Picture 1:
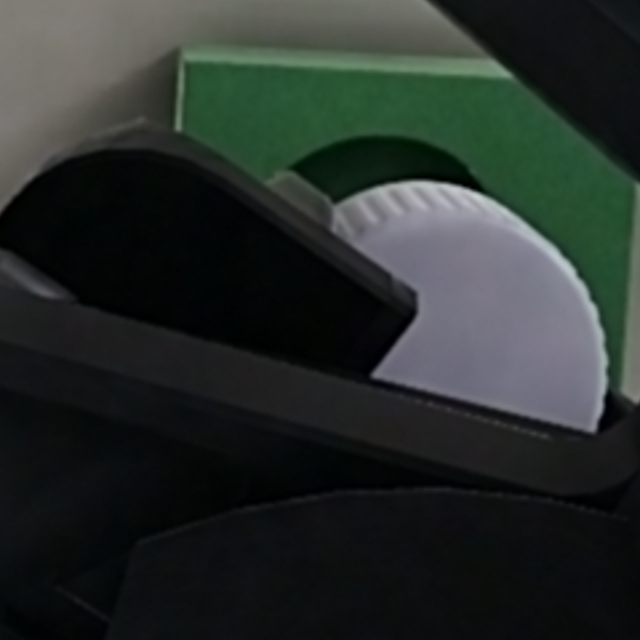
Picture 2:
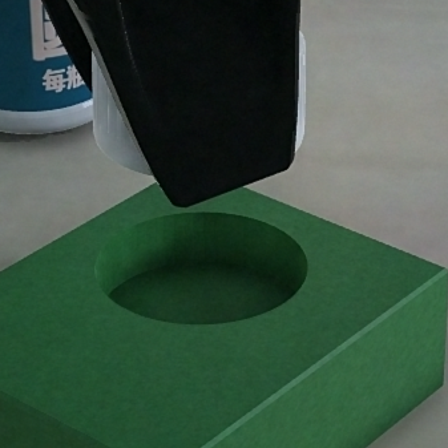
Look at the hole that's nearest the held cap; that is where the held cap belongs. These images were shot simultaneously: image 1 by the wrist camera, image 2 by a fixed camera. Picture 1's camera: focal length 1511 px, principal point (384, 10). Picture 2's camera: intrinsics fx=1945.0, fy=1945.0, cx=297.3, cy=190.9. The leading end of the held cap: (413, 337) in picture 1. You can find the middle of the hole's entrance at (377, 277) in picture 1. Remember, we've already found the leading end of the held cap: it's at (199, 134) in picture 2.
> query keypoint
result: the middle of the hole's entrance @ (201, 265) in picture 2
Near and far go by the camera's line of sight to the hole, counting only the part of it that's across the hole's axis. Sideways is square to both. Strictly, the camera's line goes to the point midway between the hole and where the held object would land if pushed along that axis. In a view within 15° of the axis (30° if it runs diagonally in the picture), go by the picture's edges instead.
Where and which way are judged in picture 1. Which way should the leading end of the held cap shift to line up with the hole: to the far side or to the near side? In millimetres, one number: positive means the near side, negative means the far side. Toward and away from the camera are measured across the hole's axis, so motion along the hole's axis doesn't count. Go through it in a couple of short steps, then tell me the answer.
Picture 1: leading end at (413, 337), hole at (377, 277)
Picture 2: leading end at (199, 134), hole at (201, 265)
Let g be the gap along the axis, d the offset away from picture 1's camera, and s the offset to the right in picture 1
s ≈ -0.1 mm
In picture 1 it looks 7.9 mm out along the axis: 0.28 g + 0.96 d = 7.9
In picture 2 it looks 22.4 mm out along the axis: 0.85 g - 0.53 d - 0.05 s = 22.4
Solving: g = 26.6 mm, d = 0.5 mm
=> 0.5

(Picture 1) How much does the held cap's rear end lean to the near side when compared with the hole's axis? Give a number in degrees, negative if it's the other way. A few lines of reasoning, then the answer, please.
Leading end at (413, 337)
10 mm back along its center line: (428, 359)
If it were straight, that would be at (429, 363)
The difference has a component of 3.5 px to the near side
At about 8.95 px/mm, that's 3.5 / 8.95 = 0.4 mm
Its rear end leans asin(0.4 / 10) = 2° that way, so its leading end points to the far side
=> 2

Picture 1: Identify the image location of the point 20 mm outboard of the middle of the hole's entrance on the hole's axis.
(402, 318)

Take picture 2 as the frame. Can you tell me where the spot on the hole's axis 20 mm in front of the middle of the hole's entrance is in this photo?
(200, 167)

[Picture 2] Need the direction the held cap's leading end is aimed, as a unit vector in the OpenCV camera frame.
[-0.02, 0.89, 0.46]

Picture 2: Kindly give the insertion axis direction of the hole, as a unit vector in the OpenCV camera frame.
[-0.01, 0.87, 0.50]

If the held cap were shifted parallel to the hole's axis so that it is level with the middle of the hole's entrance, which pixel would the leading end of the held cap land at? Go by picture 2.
(200, 267)

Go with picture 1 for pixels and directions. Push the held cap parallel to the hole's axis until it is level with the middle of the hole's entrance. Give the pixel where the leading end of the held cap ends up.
(378, 280)

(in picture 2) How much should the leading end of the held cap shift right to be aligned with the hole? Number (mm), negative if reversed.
0.1

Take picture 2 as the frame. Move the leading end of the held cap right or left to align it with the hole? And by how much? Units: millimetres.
0.1 mm right
